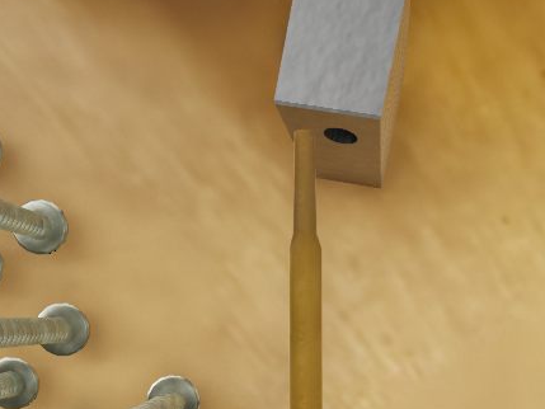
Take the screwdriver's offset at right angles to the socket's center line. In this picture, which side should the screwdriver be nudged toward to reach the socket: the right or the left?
It should be nudged toward the right.
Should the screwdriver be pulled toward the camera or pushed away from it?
pushed
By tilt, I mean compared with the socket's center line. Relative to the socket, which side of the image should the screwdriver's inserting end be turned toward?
Right
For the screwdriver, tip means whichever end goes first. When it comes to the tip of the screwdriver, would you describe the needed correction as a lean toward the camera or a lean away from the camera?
Away
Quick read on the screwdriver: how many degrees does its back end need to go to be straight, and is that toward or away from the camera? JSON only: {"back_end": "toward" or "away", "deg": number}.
{"back_end": "toward", "deg": 5}
